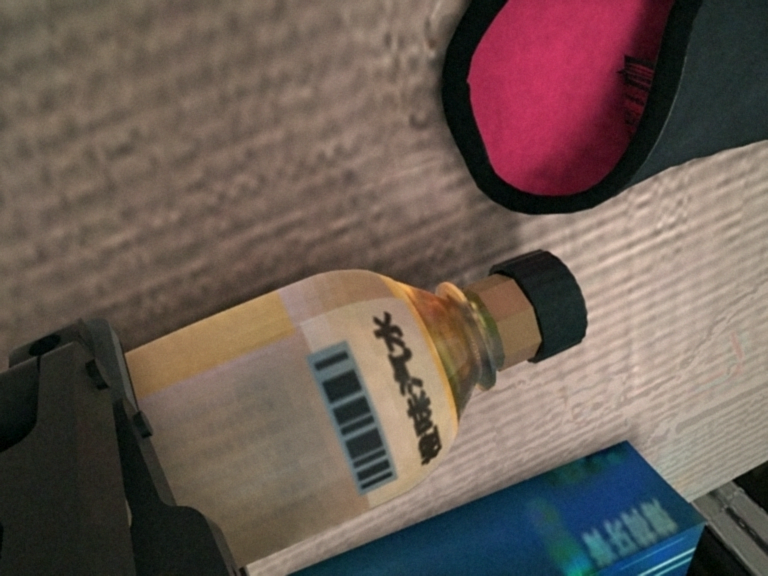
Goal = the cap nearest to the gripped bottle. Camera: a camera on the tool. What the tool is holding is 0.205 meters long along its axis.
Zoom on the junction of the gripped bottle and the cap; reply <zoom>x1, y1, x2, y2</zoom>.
<zoom>270, 170, 660, 560</zoom>
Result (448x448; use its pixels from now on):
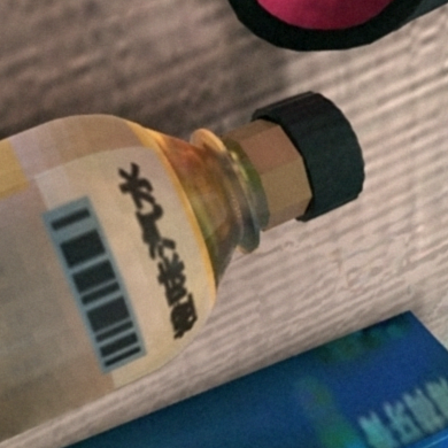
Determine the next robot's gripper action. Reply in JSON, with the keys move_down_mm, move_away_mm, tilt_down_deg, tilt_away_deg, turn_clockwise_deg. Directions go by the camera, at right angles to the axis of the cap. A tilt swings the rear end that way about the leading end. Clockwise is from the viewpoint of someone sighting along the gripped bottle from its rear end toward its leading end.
{"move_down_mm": -0.3, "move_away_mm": 2.4, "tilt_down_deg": -1, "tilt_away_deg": 1, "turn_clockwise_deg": 0}
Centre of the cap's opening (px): (280, 165)
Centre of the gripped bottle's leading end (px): (281, 166)
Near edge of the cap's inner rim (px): (300, 156)
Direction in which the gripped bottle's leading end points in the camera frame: [0.91, -0.36, 0.21]
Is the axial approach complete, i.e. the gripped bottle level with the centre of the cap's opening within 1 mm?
Yes
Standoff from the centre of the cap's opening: 0.8 mm
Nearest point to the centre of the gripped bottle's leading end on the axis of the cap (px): (277, 166)
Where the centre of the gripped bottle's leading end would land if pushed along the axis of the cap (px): (284, 165)
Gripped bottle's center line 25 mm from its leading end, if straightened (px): (192, 201)
